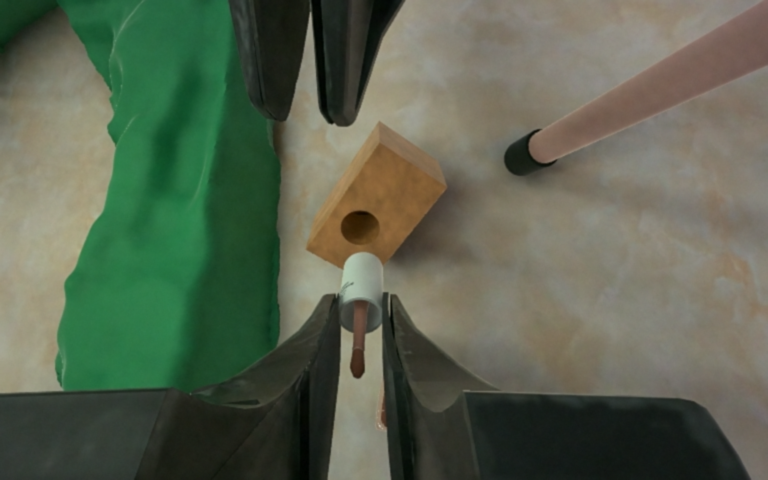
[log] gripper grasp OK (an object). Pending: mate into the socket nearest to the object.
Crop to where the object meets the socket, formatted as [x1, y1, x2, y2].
[220, 160, 480, 420]
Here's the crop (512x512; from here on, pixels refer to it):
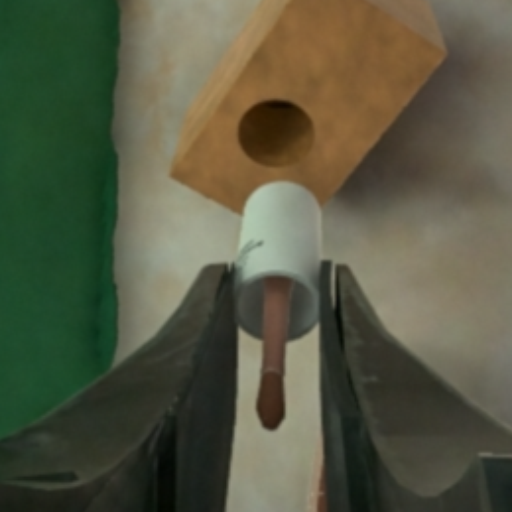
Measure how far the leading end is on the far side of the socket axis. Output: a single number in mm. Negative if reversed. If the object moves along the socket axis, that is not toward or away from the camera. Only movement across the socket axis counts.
4.6
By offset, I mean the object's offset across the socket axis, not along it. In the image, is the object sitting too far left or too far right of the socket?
Right
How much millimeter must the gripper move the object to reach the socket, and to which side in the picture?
2.3 mm to the left
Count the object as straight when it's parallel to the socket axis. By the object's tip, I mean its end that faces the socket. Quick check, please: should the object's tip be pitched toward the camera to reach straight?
Yes
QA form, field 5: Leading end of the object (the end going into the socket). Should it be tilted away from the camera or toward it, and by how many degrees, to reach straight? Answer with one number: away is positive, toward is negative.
-3.2°
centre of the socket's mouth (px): (276, 134)
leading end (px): (282, 213)
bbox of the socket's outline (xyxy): [237, 99, 314, 167]
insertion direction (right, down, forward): [-0.01, -0.50, 0.87]
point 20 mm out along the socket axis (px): (273, 181)
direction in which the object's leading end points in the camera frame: [-0.01, -0.45, 0.89]
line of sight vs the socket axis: 28.5°
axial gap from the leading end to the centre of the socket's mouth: 24.8 mm
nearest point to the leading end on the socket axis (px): (272, 193)
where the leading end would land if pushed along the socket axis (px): (285, 152)
